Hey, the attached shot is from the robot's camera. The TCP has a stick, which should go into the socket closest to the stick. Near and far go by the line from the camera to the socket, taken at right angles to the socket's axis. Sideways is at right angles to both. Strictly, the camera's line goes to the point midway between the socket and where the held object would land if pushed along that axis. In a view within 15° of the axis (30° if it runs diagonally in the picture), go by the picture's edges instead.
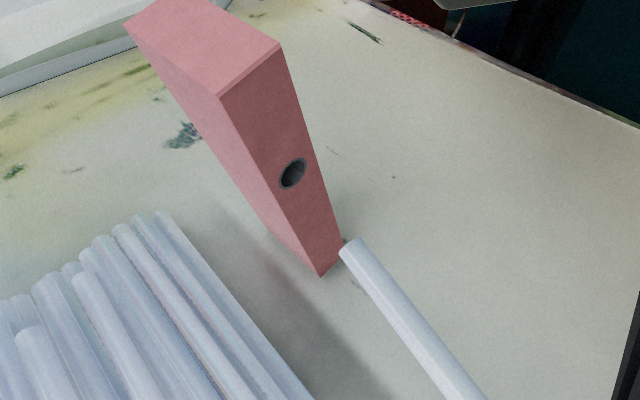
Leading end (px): [349, 244]
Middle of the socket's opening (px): [292, 173]
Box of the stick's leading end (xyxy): [337, 236, 360, 253]
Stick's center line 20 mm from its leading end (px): [396, 306]
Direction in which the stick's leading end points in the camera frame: [-0.58, -0.75, 0.32]
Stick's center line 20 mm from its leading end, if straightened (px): [408, 294]
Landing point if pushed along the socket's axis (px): [288, 194]
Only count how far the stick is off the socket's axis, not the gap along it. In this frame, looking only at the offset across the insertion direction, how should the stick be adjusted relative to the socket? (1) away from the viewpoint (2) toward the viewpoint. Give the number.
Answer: 2
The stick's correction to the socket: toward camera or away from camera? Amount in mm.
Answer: Toward camera, 5.5 mm.
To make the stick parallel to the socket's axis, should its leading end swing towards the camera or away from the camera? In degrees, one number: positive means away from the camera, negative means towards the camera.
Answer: +7
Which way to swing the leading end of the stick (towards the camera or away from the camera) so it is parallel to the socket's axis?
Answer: Away
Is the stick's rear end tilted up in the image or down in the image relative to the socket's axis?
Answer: Down
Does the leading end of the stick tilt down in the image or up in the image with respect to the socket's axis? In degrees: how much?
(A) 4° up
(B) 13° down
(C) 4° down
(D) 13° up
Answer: D
